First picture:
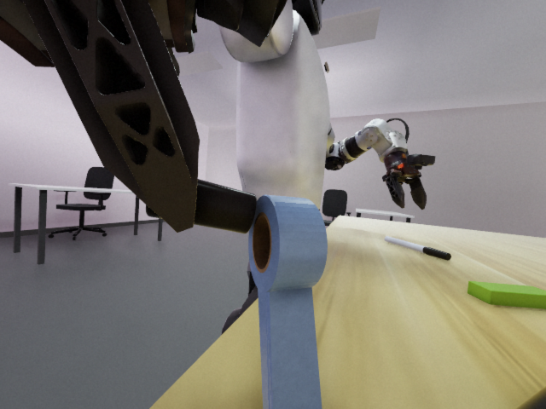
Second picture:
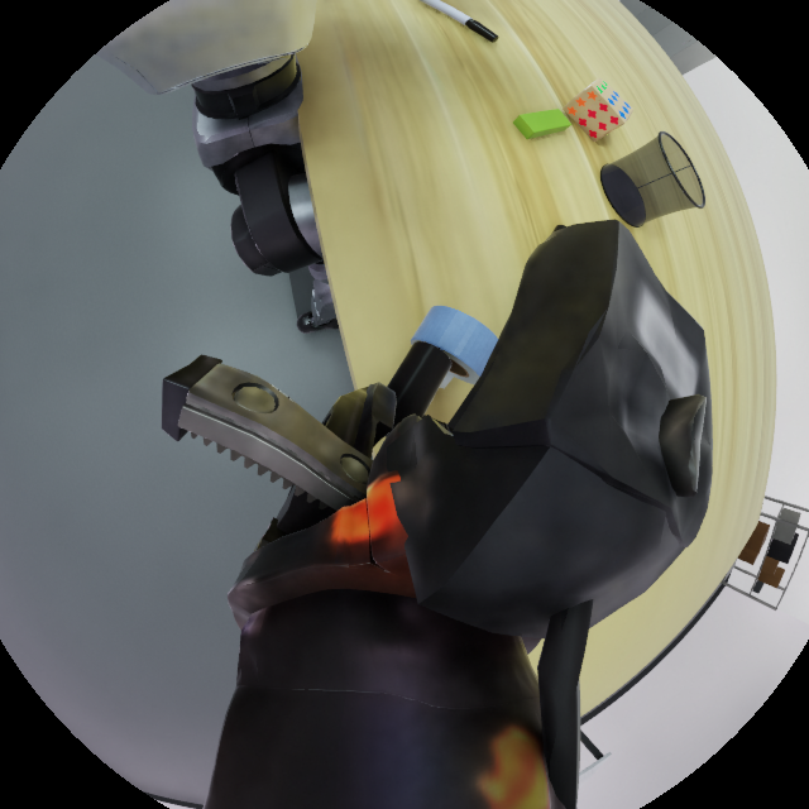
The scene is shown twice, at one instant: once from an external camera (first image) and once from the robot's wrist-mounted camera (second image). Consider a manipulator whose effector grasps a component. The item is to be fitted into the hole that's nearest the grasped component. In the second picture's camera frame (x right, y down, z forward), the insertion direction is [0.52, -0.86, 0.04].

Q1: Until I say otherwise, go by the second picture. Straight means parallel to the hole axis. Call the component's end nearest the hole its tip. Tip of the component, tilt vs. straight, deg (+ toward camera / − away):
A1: -10°

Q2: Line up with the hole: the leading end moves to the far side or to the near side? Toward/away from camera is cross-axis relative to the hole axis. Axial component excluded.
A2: Far side

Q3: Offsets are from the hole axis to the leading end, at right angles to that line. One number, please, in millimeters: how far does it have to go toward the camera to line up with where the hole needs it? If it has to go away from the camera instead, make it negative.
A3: -12.6 mm

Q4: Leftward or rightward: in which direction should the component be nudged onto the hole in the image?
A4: Rightward

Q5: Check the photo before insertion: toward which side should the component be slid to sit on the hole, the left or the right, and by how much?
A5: The right, 7.0 mm
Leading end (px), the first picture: x=249, y=213
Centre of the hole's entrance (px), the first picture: x=260, y=241
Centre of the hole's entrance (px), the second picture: x=446, y=363
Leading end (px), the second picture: x=432, y=354
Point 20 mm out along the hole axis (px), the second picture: x=423, y=400
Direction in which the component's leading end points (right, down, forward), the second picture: [0.49, -0.84, 0.21]
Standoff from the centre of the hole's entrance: 2.5 mm
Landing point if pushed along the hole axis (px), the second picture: x=435, y=349
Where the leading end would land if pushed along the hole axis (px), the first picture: x=255, y=214

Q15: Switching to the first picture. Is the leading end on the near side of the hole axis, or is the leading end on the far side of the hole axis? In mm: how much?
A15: 8.5 mm to the far side

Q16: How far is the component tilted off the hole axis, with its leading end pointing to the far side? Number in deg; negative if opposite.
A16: 0
